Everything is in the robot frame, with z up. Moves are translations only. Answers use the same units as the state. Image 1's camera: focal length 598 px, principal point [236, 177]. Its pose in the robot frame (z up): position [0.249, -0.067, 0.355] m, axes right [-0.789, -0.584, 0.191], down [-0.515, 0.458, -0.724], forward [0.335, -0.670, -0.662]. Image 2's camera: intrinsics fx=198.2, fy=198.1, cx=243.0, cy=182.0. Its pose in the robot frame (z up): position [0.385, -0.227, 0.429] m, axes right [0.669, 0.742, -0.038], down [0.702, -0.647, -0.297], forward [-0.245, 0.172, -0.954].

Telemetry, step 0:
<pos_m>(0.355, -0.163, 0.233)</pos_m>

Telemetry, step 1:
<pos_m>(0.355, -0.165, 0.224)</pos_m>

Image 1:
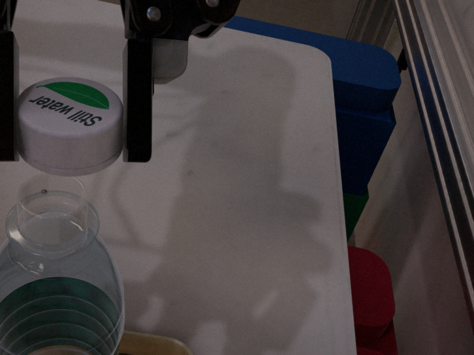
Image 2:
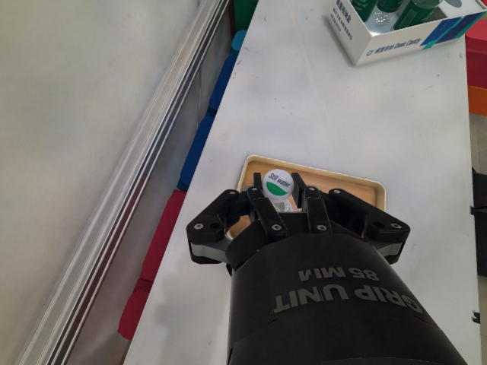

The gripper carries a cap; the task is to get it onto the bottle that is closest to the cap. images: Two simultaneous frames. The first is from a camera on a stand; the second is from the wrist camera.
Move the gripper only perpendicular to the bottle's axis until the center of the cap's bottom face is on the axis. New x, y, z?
(0.367, -0.168, 0.224)
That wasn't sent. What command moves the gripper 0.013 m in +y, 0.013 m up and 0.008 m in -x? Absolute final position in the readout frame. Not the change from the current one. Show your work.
Now at (0.355, -0.165, 0.224)
Move by (-0.008, 0.013, 0.013)
x: 0.355 - 0.008 = 0.347
y: -0.165 + 0.013 = -0.152
z: 0.224 + 0.013 = 0.237
Answer: (0.347, -0.152, 0.237)
